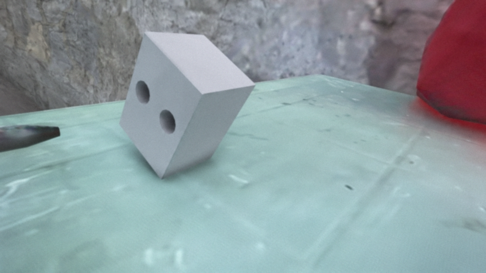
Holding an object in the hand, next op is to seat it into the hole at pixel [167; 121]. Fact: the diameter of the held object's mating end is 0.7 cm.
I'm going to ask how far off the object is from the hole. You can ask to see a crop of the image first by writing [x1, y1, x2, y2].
[0, 0, 260, 260]
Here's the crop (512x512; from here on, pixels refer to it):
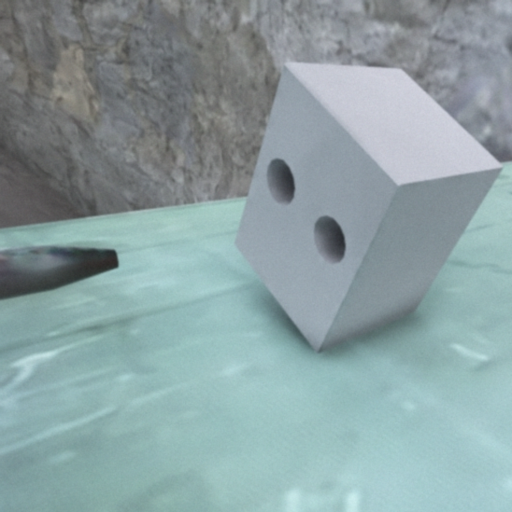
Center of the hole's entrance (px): (329, 240)
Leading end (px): (115, 258)
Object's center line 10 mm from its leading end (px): (29, 269)
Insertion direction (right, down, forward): [0.60, -0.24, 0.76]
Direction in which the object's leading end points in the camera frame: [0.69, -0.17, 0.71]
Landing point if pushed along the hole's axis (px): (301, 221)
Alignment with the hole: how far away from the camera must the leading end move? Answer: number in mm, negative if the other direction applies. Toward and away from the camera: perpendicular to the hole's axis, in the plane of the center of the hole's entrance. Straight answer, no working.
-7.2
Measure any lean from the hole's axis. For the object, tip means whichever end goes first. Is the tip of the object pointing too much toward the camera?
Yes
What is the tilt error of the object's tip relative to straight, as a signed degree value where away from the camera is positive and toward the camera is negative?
-5°
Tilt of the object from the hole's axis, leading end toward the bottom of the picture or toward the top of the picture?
Down
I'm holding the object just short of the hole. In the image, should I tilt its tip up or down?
Up
